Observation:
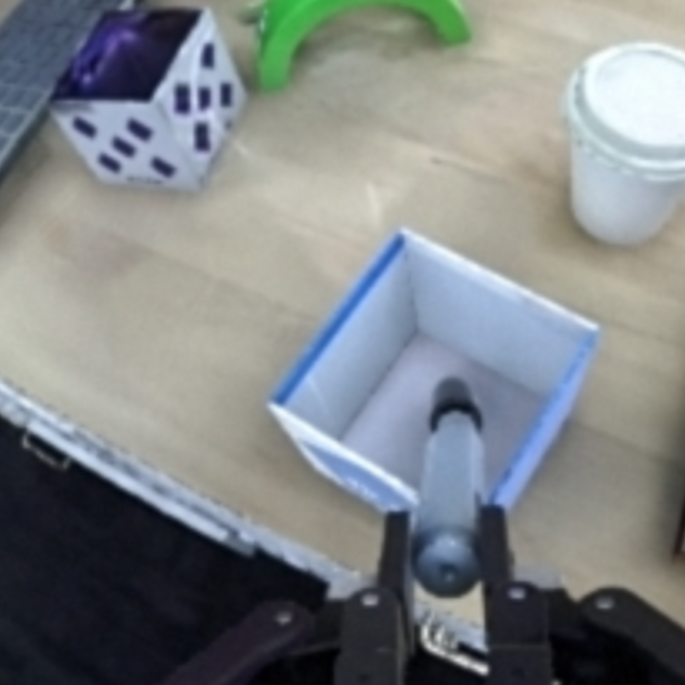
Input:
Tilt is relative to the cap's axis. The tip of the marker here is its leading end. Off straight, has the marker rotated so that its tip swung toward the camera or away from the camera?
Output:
Away from the camera

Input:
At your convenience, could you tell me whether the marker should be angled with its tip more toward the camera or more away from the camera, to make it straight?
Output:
Toward

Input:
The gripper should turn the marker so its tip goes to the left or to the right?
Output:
So the tip goes to the left.

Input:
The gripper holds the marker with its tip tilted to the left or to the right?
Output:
The tip is tilted to the right.

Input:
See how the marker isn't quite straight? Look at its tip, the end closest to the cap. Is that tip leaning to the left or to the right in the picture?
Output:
Right
